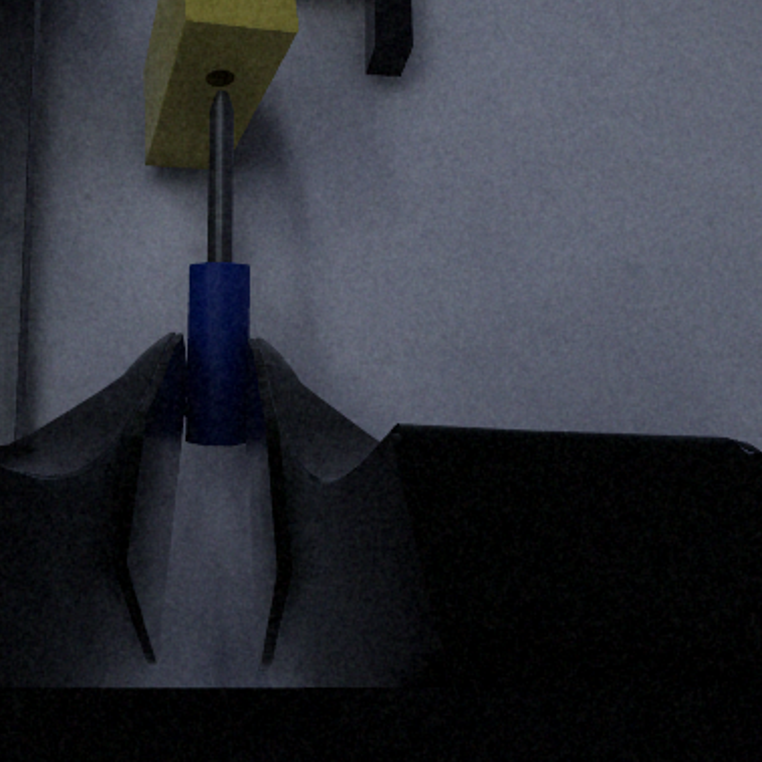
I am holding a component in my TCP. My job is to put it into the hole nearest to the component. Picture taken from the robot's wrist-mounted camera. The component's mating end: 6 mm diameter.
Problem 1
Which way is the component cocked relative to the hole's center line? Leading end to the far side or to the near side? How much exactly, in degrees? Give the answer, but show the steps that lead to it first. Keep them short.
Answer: If it were straight, the component would be seen about 57° from end-on
It's seen about 67° from end-on
Its back end leans 67 - 57 = 10° to the far side, so its leading end points to the near side
Answer: 10° to the near side
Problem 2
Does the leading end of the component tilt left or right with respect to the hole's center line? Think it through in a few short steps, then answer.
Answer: Leading end at (222, 91)
50 mm back along its center line: (219, 294)
If it were straight, that would be at (234, 287)
The difference has a component of 16.3 px left
At about 4.41 px/mm, that's 16.3 / 4.41 = 3.7 mm
Its back end leans asin(3.7 / 50) = 4° that way, so its leading end points right
Answer: right
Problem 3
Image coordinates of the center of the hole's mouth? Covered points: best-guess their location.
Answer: (220, 78)
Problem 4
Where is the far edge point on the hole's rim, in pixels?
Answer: (220, 86)
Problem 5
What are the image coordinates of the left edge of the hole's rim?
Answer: (205, 79)
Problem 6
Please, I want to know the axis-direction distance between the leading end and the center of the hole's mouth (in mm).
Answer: 3.8
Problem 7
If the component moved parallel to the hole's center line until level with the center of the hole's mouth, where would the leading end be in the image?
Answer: (221, 78)
